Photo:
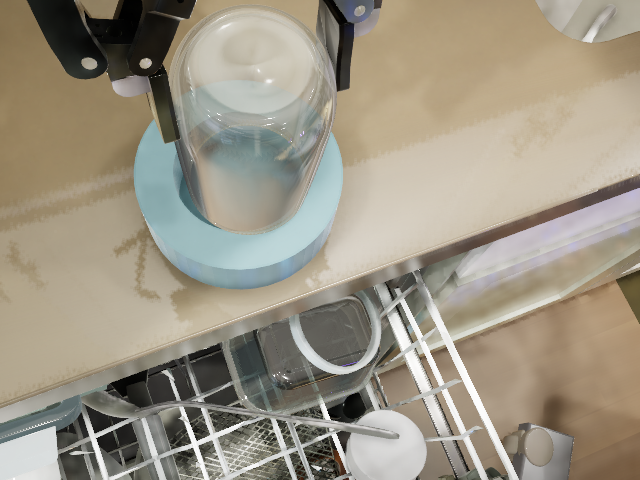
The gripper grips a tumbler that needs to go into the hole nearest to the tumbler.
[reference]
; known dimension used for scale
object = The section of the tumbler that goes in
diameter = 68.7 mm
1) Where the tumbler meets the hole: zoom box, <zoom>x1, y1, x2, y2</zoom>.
<zoom>100, 0, 420, 320</zoom>
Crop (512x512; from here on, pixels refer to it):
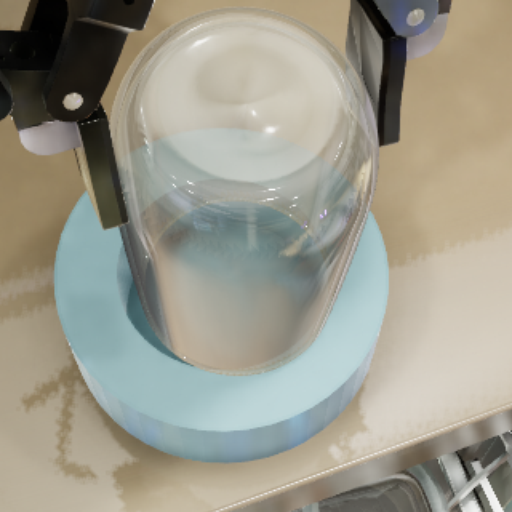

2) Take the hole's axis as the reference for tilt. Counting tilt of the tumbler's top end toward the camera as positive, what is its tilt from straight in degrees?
2.2°

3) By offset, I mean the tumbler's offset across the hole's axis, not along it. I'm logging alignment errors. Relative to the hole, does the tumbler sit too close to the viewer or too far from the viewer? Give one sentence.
It sits too close to the viewer.

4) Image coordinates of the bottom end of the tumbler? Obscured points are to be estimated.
(237, 284)

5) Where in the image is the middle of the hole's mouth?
(223, 271)

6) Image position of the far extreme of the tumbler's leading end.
(233, 197)

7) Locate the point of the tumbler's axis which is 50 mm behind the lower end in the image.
(241, 220)

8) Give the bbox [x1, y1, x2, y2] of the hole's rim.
[117, 179, 327, 369]

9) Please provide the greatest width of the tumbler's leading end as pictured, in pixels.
195 px

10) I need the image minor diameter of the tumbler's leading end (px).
178 px

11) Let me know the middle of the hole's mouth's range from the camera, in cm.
39.1 cm

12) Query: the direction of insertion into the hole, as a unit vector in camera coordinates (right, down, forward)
[-0.08, 0.33, 0.94]

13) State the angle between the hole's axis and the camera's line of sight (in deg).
25.2°

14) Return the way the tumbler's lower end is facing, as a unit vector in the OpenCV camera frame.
[-0.12, 0.30, 0.95]

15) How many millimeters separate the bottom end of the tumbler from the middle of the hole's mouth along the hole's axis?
4 mm

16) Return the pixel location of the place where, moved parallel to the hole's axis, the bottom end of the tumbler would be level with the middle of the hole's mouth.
(237, 289)

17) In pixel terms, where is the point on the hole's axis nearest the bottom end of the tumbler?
(223, 266)

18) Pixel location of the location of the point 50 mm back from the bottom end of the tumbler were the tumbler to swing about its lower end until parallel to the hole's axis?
(235, 214)
